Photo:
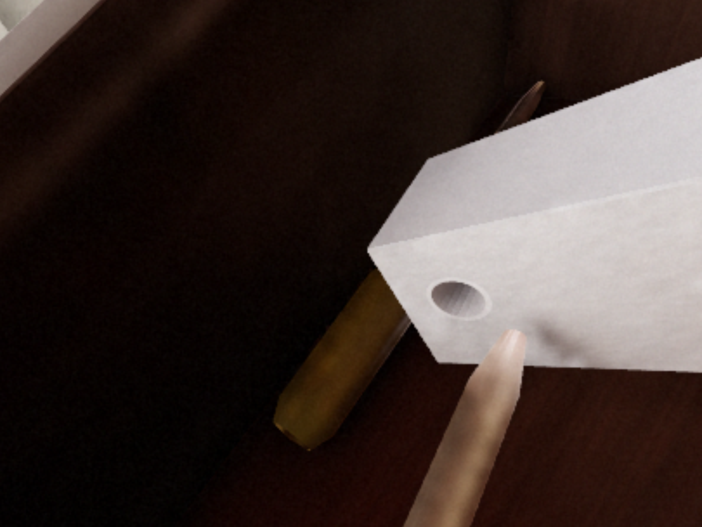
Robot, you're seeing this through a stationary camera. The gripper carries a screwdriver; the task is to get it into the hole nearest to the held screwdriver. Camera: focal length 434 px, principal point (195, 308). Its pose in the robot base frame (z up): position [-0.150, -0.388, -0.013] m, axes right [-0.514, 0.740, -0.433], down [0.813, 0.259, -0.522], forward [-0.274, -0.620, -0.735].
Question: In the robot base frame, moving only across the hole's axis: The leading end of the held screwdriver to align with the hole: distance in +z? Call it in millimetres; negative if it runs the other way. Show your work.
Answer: Move right ≈ -8.9 mm, along [0.03, 0.99, -0.13]
Move away from the camera ≈ 1.0 mm, along [0.21, -0.14, -0.97]
z: -8.9 × -0.13 + 1.0 × -0.97 = 0.2 mm
So: 0.2

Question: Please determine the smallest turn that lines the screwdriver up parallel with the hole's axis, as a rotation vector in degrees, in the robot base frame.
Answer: [0, -1, 0]

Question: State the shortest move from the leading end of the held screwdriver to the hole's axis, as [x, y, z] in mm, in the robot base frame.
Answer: [0.0, -8.9, 0.2]

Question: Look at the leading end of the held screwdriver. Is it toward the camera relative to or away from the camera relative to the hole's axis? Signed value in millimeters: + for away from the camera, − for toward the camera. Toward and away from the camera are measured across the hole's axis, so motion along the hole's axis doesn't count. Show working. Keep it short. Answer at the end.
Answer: Leading end at (514, 336), hole at (457, 299)
Gap along the axis ≈ 4.6 mm
Pushed straight in, it lands at (522, 315)
Its miss has a component of 4.5 px toward the camera
Scale that way ≈ 4.43 px/mm
Offset = 4.5 / 4.43 = 1.0 mm
So: -1.0

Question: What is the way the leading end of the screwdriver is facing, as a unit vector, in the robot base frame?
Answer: [-0.98, 0.01, -0.19]

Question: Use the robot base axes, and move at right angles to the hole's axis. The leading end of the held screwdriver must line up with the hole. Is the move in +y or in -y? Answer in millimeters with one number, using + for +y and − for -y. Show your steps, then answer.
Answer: Move right ≈ -8.9 mm, along [0.03, 0.99, -0.13]
Move away from the camera ≈ 1.0 mm, along [0.21, -0.14, -0.97]
y: -8.9 × 0.99 + 1.0 × -0.14 = -9.0 mm
So: -9.0

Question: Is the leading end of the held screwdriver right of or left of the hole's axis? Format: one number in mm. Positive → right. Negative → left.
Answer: 8.9

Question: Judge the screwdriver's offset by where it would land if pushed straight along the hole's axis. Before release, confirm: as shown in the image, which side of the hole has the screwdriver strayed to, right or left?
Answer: Right

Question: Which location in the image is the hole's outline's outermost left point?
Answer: (431, 291)

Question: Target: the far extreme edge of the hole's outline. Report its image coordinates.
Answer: (452, 315)

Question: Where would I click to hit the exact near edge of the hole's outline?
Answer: (463, 282)

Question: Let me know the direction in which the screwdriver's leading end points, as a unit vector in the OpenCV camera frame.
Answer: [0.59, -0.69, 0.41]

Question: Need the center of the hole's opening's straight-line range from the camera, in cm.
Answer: 8.3 cm

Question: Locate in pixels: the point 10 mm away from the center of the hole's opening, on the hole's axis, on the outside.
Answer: (435, 343)

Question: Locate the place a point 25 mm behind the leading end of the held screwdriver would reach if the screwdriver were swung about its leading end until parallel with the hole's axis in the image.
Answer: (456, 481)
